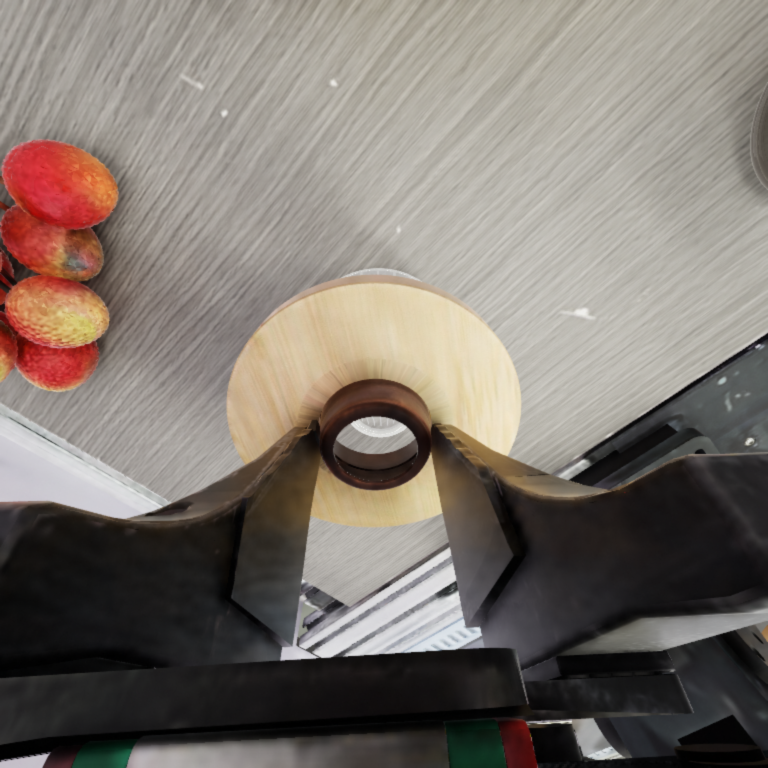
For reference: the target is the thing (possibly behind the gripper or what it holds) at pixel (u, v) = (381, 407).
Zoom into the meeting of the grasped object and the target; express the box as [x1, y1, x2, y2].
[130, 160, 550, 580]
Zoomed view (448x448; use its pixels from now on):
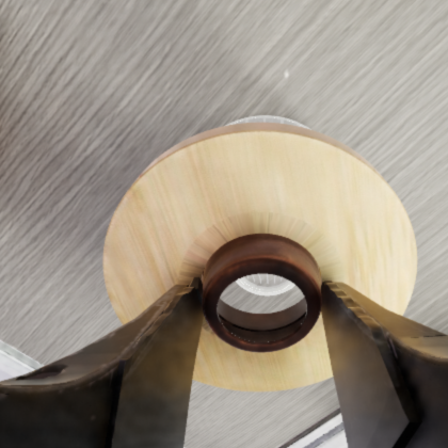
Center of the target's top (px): (267, 264)
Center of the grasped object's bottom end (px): (261, 269)
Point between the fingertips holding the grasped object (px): (261, 276)
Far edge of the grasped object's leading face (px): (264, 371)
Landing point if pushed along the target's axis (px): (261, 264)
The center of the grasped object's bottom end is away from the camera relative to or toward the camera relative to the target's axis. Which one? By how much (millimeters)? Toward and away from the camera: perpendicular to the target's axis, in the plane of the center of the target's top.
0.1 mm toward
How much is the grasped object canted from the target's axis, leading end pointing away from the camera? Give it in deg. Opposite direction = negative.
-2
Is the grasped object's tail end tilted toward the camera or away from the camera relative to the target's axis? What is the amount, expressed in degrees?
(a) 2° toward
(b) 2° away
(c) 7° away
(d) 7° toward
b
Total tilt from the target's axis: 2°
